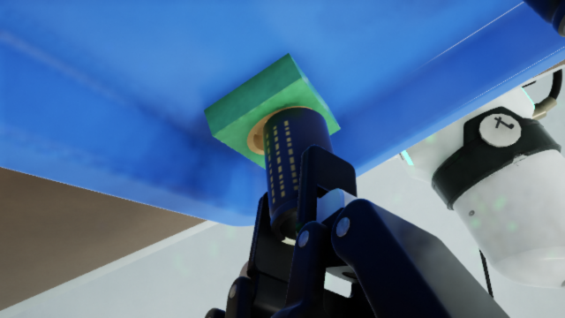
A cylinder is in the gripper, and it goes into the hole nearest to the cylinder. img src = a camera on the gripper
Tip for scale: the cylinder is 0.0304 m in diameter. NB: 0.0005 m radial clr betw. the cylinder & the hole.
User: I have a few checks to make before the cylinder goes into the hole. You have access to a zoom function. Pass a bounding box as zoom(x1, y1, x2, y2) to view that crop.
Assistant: zoom(230, 60, 350, 180)
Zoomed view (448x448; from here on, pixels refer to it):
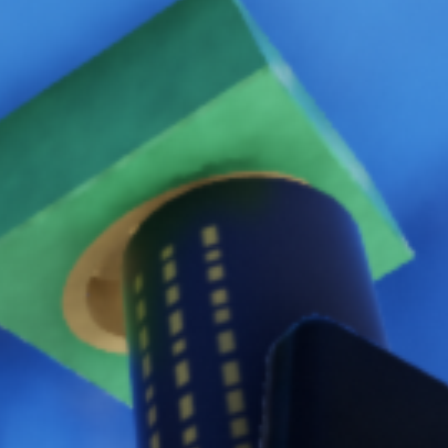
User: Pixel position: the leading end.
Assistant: (241, 262)
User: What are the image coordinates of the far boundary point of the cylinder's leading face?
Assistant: (269, 337)
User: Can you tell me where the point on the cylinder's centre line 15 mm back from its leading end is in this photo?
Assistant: (257, 351)
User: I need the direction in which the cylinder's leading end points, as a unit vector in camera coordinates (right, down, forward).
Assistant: [-0.10, -0.76, 0.64]
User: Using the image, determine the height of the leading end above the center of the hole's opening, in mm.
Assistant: 6.7 mm
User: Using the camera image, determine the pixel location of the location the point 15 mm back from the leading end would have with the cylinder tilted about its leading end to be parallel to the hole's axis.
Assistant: (287, 357)
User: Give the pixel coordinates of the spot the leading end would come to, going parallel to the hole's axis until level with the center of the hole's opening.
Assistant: (222, 221)
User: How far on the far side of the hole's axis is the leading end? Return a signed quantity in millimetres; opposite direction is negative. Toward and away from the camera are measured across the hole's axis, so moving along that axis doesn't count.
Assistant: -7.9
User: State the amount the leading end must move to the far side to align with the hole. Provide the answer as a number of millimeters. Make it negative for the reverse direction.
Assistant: +7.9
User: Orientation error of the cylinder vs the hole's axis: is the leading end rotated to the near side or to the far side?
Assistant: Far side
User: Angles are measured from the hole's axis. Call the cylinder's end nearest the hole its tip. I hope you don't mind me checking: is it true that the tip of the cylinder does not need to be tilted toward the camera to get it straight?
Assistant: No
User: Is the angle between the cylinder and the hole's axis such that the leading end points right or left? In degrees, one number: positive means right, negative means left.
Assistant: +11
